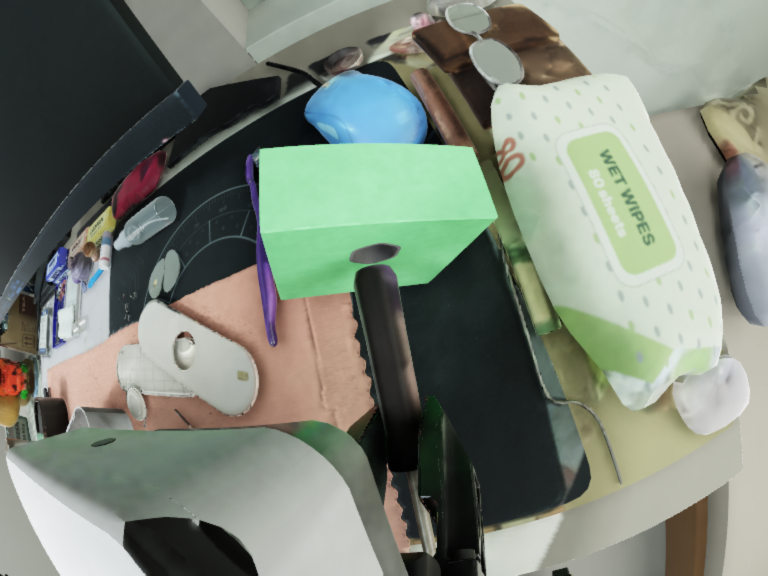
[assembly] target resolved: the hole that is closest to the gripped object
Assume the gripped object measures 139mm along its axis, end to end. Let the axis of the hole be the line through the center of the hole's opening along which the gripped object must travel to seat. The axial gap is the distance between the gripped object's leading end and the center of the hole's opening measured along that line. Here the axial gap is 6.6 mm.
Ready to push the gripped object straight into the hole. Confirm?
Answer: Not yet. Move the gripped object 2.2 mm right. Then slide it straight in.
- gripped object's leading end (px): [372, 268]
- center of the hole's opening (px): [374, 254]
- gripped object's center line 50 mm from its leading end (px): [395, 382]
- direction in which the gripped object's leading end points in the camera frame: [-0.19, -0.94, 0.29]
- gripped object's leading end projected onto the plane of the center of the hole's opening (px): [369, 254]
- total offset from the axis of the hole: 2.2 mm
